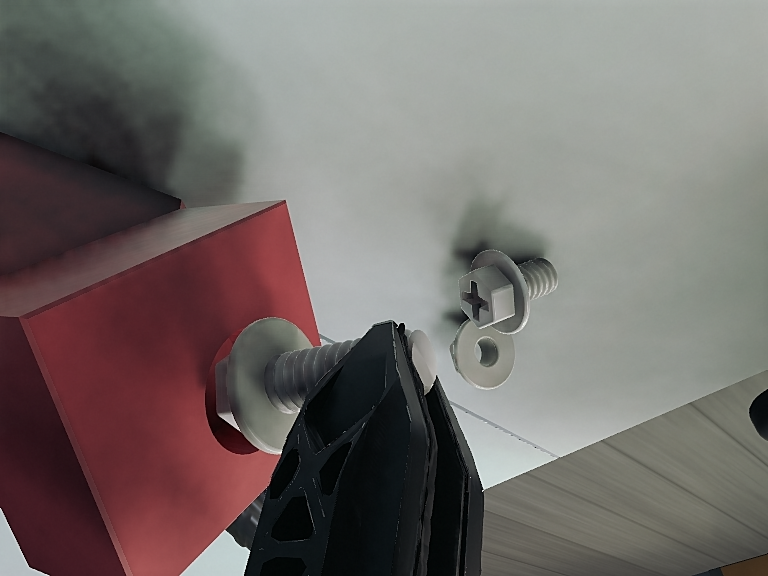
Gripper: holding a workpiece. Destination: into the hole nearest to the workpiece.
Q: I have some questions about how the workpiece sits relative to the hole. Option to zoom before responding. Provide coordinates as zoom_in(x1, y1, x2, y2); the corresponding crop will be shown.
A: zoom_in(20, 136, 460, 576)
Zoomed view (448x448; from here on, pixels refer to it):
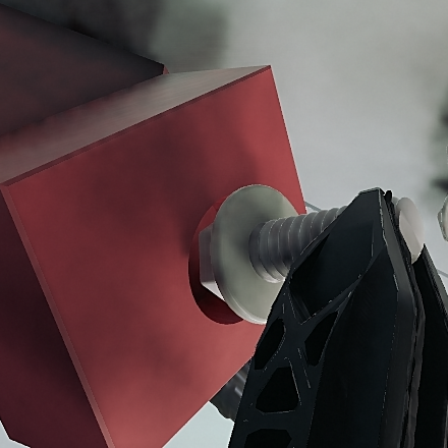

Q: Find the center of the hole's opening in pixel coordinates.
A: [237, 257]

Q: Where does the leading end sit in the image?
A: [227, 258]

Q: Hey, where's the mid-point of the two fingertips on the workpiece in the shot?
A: [393, 217]

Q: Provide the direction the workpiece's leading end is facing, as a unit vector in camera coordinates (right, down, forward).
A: [-0.85, 0.20, 0.49]

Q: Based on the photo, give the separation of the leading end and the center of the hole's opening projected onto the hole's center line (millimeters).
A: 5.7 mm

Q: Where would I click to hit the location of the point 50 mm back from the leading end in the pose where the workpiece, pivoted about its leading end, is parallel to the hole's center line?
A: [399, 279]

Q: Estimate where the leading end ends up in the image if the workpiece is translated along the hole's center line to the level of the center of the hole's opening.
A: [211, 256]

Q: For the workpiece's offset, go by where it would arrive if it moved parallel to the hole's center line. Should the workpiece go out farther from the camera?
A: Yes

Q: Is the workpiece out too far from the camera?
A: No

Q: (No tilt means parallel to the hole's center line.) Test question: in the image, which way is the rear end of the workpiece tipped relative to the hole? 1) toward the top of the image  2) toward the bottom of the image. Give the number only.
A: 1

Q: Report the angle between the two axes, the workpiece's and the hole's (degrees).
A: 12°
